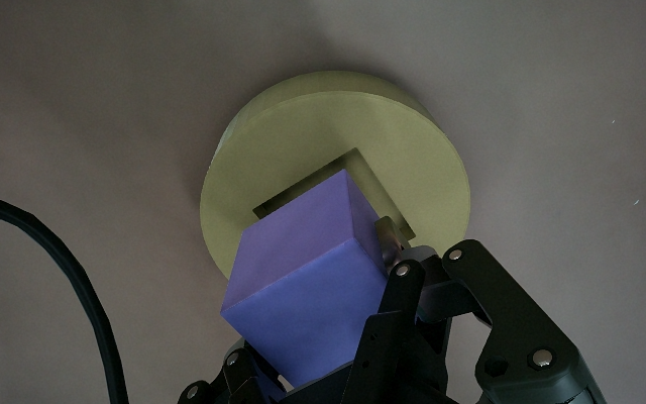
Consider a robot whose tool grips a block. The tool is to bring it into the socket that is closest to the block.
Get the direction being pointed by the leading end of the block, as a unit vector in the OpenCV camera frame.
[-0.01, -0.46, 0.89]
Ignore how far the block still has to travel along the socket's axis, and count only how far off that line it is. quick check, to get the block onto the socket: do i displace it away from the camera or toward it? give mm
away from the camera, 3 mm
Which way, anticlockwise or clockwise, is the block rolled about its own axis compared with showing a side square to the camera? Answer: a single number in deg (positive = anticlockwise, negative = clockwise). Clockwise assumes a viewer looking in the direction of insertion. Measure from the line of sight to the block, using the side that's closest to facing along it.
31.8
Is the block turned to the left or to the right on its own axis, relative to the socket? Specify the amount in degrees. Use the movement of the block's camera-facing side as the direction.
Left, 0.5°
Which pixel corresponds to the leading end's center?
(327, 244)
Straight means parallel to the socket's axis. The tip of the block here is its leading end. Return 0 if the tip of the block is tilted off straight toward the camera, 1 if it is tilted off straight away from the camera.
1
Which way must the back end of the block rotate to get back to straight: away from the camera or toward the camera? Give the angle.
Away from the camera, 3.2°
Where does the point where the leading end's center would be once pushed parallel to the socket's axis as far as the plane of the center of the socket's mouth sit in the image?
(325, 220)
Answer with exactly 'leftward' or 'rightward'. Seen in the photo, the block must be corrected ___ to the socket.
rightward
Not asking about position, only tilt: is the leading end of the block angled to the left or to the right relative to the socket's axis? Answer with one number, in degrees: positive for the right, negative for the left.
1.2
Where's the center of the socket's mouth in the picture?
(336, 223)
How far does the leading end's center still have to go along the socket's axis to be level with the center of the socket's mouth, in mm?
22 mm
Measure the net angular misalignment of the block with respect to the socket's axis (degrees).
3.4°
